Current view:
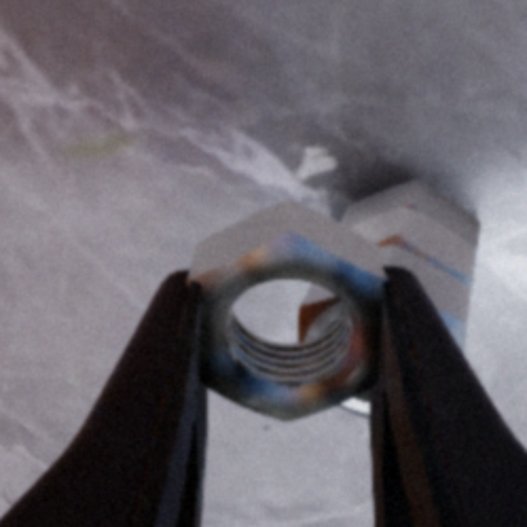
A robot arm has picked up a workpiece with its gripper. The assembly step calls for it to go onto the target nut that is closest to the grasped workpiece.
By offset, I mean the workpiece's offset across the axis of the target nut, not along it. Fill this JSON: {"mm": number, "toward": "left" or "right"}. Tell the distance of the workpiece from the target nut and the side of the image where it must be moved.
{"mm": 14.4, "toward": "right"}
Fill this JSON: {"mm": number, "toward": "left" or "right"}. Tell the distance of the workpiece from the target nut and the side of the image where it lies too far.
{"mm": 14.4, "toward": "left"}
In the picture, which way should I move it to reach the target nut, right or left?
right
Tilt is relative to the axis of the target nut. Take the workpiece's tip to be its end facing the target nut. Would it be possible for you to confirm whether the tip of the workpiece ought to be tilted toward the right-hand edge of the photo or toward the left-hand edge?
It ought to be tilted toward the right-hand edge.
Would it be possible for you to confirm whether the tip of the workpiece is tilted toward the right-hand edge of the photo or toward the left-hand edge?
It is tilted toward the left-hand edge.
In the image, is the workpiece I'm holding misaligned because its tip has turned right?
No
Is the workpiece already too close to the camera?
Yes
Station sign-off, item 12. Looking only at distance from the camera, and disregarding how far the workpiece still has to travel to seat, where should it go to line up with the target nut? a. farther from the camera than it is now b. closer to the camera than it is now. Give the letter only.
a
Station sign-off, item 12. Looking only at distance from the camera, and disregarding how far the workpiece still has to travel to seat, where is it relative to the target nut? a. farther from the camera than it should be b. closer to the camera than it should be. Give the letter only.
b
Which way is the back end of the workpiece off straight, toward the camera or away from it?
Toward the camera, by 9°.
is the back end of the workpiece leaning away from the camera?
no
